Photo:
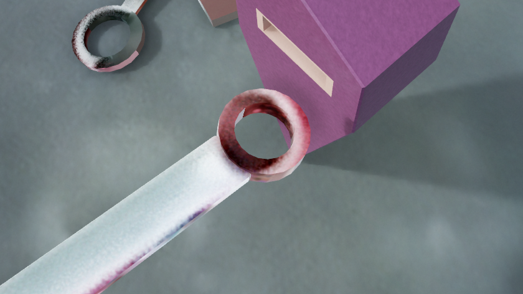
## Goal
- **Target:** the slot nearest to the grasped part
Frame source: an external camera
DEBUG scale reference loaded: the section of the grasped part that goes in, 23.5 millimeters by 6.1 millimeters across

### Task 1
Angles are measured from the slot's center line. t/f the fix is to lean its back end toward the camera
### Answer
false

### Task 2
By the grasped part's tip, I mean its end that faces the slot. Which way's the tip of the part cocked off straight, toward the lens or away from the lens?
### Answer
Away

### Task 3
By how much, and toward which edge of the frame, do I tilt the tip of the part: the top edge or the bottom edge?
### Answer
4° toward the top edge

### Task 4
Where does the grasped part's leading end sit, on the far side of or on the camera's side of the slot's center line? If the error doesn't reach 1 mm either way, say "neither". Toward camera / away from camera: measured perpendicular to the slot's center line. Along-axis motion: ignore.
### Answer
camera's side

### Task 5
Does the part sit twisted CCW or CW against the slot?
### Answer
It sits twisted 7° CW.

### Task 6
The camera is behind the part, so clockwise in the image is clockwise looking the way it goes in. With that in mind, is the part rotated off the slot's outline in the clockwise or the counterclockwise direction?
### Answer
It's rotated off in the clockwise direction.
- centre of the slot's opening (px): (293, 52)
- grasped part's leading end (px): (296, 110)
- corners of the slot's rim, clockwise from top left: (262, 15), (326, 76), (325, 89), (263, 31)
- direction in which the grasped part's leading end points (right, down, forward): [0.72, -0.57, 0.39]
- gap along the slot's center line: 12 mm
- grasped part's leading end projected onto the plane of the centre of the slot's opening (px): (329, 82)
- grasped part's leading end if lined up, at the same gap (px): (261, 79)
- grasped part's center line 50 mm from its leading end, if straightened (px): (146, 238)
